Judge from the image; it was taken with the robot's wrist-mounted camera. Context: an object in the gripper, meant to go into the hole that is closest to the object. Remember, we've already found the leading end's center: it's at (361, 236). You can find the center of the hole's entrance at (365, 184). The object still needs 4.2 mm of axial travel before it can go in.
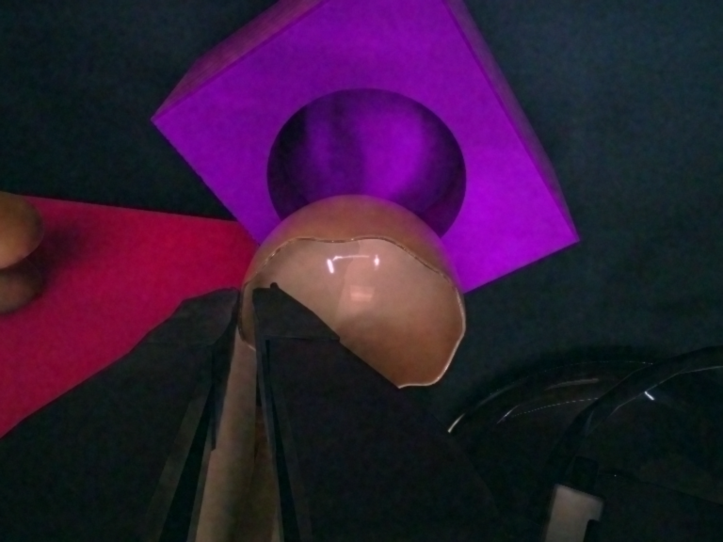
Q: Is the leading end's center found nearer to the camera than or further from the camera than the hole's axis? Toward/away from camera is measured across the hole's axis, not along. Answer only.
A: Further

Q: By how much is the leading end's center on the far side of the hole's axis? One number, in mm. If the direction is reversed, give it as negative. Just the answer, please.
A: +11

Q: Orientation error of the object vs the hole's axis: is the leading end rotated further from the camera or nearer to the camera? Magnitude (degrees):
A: 5° nearer

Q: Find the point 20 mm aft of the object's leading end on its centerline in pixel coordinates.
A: (353, 295)

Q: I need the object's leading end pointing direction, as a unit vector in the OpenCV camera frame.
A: [0.07, -0.64, 0.76]

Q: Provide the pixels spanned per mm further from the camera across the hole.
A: 3.9

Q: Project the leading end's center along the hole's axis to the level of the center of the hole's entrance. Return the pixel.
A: (362, 226)

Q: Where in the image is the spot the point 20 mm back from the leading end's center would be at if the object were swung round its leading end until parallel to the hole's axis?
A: (355, 289)
